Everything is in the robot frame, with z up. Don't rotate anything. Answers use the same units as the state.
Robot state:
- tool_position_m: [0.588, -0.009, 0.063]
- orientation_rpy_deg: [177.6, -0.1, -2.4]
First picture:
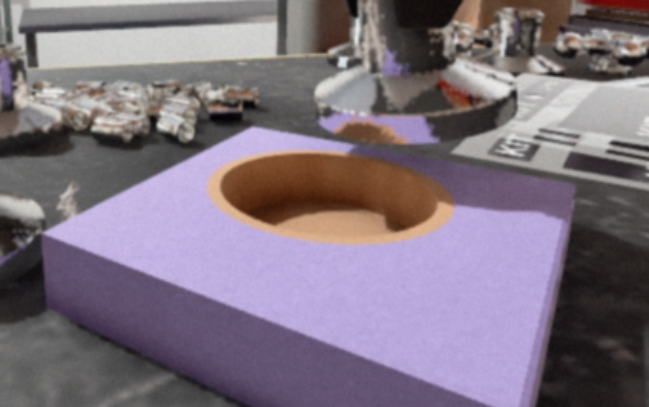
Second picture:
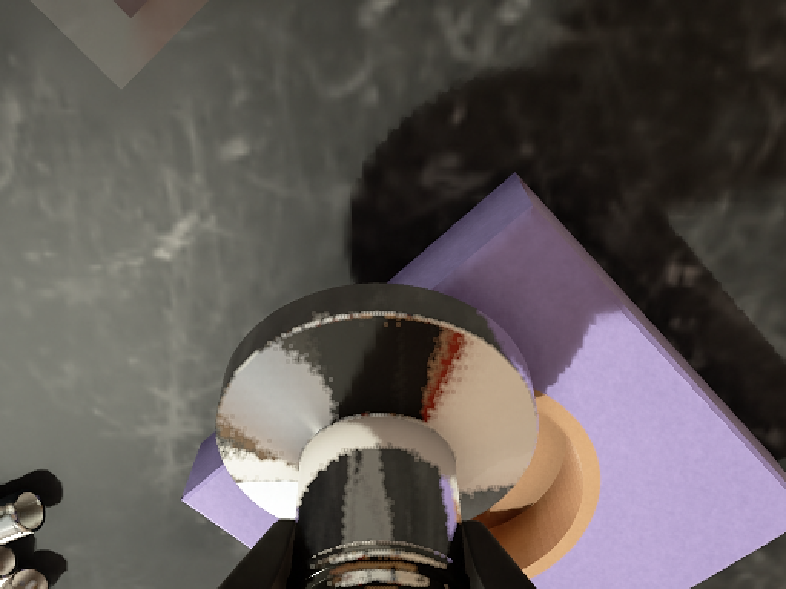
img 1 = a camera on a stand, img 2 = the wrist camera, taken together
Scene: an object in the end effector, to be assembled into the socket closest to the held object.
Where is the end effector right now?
[0.588, -0.009, 0.063]
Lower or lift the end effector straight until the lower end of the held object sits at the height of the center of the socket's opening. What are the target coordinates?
[0.588, -0.009, 0.047]
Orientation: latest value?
[177.6, -0.1, -2.4]
